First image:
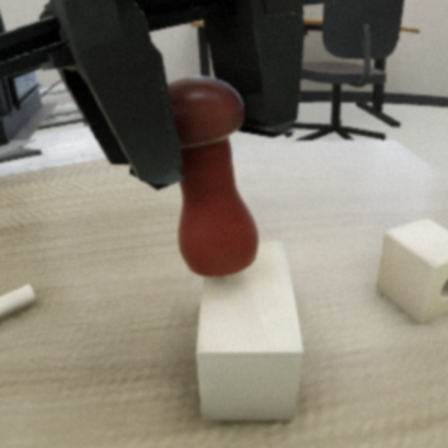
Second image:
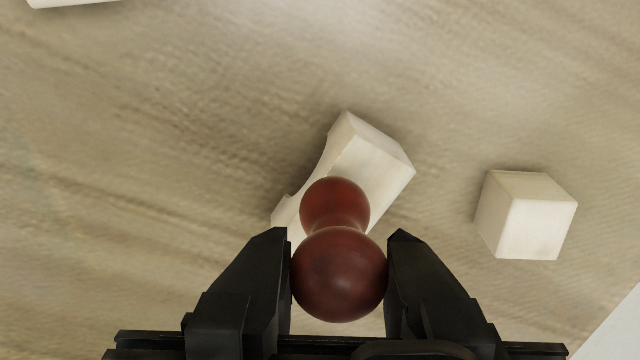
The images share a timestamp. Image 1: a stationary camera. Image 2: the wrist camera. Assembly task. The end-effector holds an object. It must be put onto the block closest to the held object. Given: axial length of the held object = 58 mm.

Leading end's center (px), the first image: (221, 258)
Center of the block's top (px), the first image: (247, 286)
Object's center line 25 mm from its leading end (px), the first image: (208, 186)
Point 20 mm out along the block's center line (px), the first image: (247, 231)
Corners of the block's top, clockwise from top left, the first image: (205, 241), (284, 239), (304, 351), (195, 352)
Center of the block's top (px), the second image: (341, 213)
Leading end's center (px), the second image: (334, 203)
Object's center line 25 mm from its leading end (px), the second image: (336, 236)
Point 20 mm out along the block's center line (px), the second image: (348, 242)
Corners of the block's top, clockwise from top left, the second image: (354, 133), (417, 172), (329, 282), (269, 253)
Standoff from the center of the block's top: 8 mm
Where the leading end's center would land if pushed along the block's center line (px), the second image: (332, 194)
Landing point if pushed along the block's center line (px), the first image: (222, 277)
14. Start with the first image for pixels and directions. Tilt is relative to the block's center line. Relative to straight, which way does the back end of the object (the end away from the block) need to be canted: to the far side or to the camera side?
Camera side
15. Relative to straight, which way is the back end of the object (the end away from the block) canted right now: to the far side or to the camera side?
Far side
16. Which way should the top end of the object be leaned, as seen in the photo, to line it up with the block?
Right
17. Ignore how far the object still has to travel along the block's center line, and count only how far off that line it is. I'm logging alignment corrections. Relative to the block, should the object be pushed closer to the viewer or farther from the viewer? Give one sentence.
It should be pushed closer to the viewer.
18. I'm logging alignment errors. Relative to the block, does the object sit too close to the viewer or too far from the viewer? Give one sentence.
It sits too far from the viewer.
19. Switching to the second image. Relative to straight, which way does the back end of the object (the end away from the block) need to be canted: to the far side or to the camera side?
Far side
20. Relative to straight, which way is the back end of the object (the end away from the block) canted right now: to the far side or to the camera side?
Camera side
